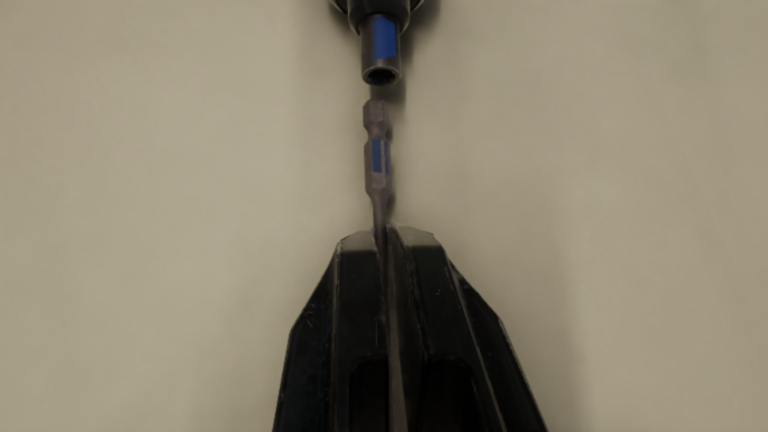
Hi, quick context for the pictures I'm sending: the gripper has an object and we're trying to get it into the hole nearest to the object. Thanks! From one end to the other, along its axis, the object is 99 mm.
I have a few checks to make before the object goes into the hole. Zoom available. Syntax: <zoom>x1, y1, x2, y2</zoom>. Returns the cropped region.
<zoom>270, 50, 460, 240</zoom>
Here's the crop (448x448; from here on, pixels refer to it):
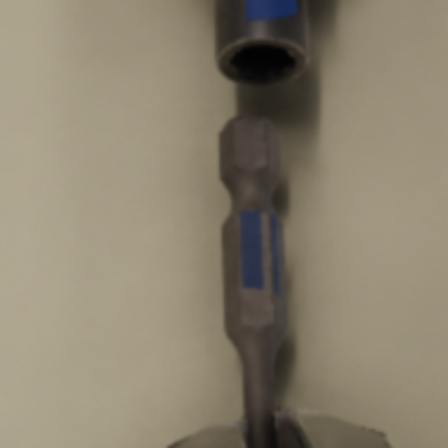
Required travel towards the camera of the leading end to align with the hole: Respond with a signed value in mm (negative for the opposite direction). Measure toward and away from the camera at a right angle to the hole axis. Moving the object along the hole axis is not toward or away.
8
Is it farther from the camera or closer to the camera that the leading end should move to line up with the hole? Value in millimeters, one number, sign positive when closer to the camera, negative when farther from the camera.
8
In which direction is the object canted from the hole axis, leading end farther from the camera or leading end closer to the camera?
Farther
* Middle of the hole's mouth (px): x=262, y=63
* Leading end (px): x=248, y=125
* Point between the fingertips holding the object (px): x=260, y=436
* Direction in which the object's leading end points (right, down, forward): [-0.04, -0.97, 0.25]
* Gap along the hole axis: 3 mm
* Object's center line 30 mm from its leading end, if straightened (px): x=256, y=375
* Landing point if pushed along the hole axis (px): x=247, y=102
